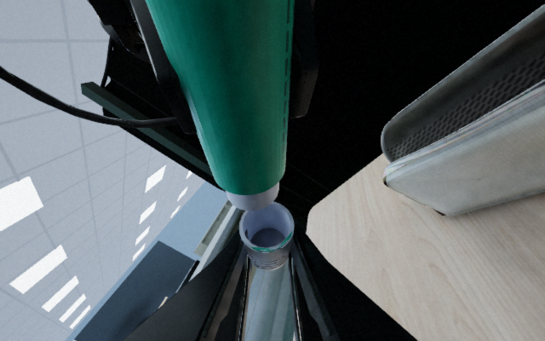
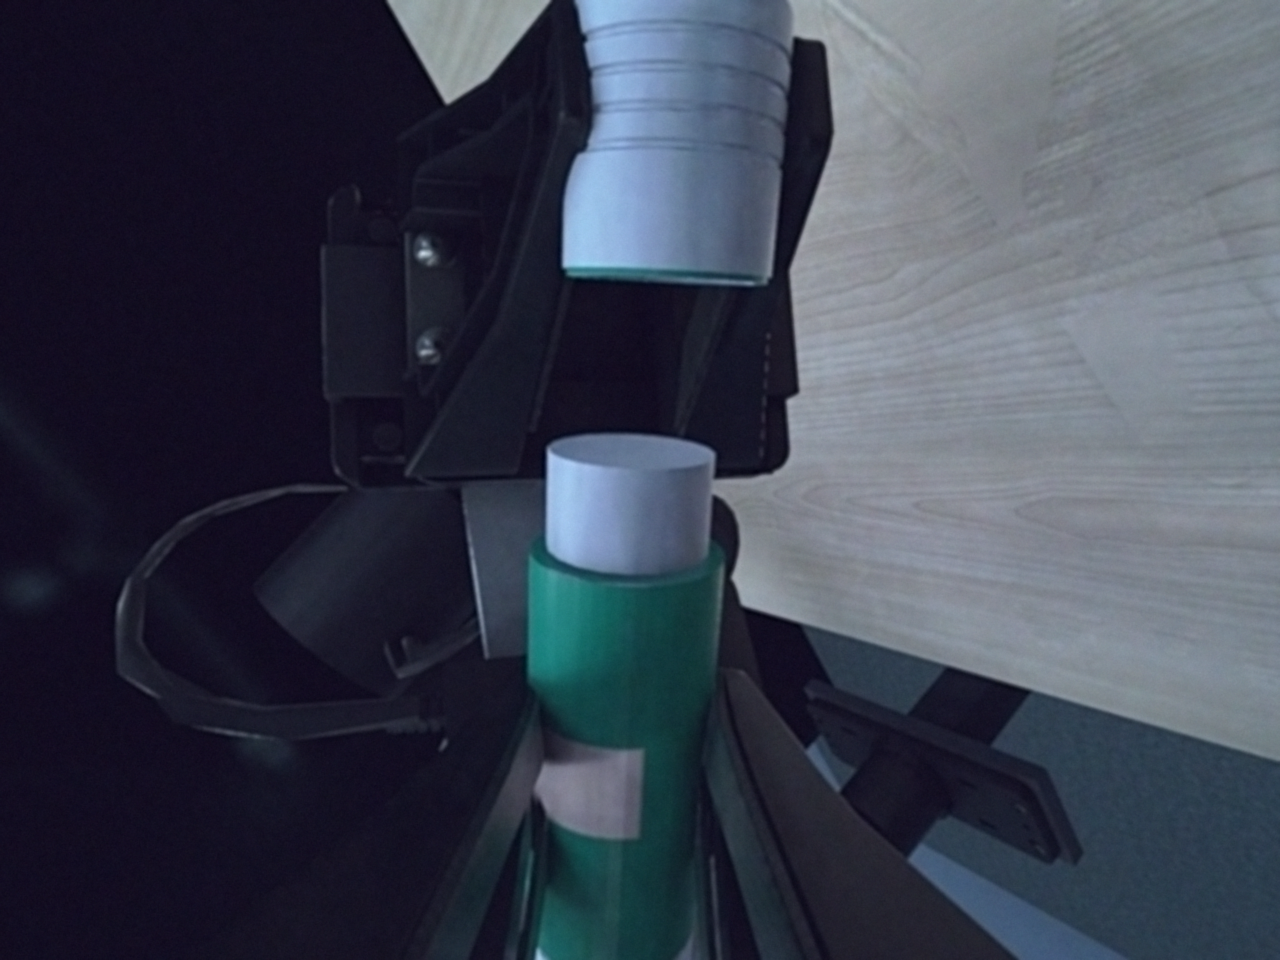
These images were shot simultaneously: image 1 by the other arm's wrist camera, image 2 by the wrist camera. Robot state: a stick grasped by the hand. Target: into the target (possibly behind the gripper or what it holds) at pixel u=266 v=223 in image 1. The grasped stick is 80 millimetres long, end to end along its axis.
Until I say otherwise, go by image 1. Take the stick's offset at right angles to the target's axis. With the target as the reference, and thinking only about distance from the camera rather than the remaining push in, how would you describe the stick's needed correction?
Closer to the camera
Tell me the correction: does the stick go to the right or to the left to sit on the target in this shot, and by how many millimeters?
To the right, 4 millimeters
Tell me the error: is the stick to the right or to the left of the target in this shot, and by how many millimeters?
To the left, 4 millimeters
